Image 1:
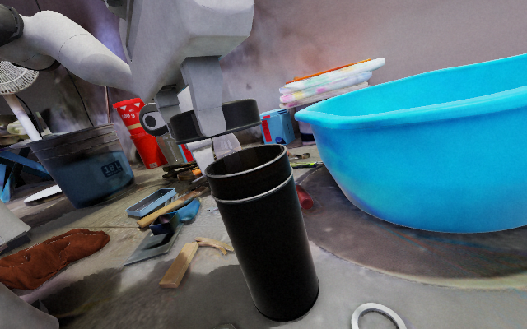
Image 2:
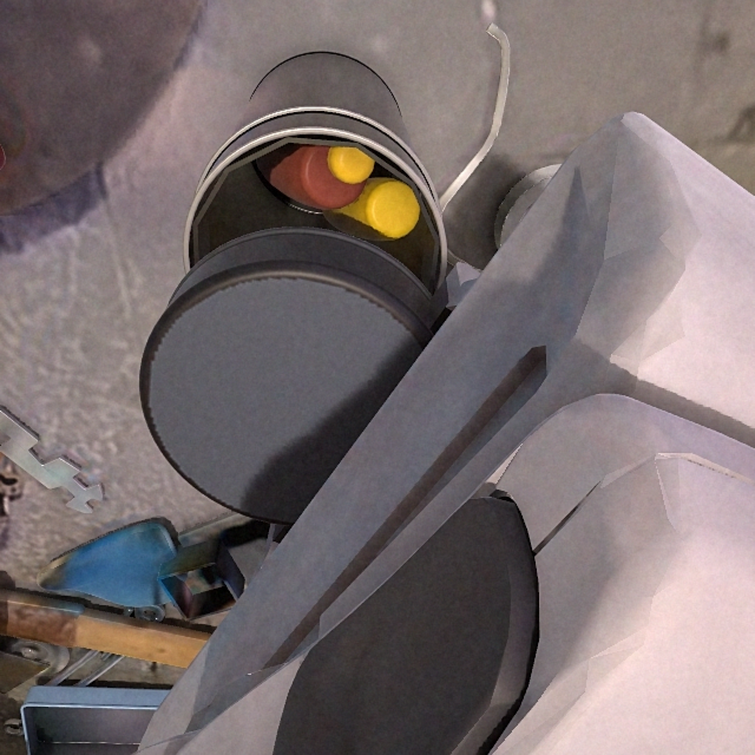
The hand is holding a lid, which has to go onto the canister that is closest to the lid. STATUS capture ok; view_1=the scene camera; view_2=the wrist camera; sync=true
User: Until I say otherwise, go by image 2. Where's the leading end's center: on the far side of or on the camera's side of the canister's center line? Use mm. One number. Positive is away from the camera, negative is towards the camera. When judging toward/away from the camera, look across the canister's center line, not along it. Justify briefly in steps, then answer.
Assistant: Image 2: leading end at (307, 366), canister at (316, 264)
Image 1: leading end at (220, 133), canister at (245, 157)
Let g be the gap along the axis, d the offset away from image 2's camera, and s the offset to the right in image 2
s ≈ -1.1 mm
In image 2 it looks 28.9 mm out along the axis: 0.37 g + 0.93 d + 0.01 s = 28.9
In image 1 it looks 29.0 mm out along the axis: 0.97 g + 0.15 d - 0.21 s = 29.0
Solving: g = 26.5 mm, d = 20.6 mm
So: +20.6
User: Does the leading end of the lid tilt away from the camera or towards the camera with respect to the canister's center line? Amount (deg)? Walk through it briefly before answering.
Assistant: If it were straight, the lid would be seen about 30° from end-on
It's seen about 31° from end-on
Its tail end leans 31 - 30 = 1° away from the camera, so its leading end points towards the camera
So: towards, 1 deg
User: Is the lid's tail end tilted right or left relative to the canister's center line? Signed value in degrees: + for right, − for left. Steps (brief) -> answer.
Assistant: Leading end at (307, 366)
20 mm back along its center line: (297, 405)
If it were straight, that would be at (304, 405)
The difference has a component of 7.1 px left
At about 3.87 px/mm, that's 7.1 / 3.87 = 1.8 mm
Its tail end leans asin(1.8 / 20) = 5° that way, so its leading end points right
So: -5
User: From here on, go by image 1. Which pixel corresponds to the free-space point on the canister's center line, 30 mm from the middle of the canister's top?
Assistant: (235, 126)
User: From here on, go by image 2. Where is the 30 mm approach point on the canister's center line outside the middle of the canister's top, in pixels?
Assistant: (314, 307)
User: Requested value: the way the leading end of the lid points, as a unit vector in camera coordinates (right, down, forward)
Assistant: [0.04, -0.52, 0.85]
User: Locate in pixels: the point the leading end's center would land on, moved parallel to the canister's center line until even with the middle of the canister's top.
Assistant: (309, 324)
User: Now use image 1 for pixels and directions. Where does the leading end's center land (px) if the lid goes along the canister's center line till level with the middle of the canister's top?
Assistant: (229, 158)
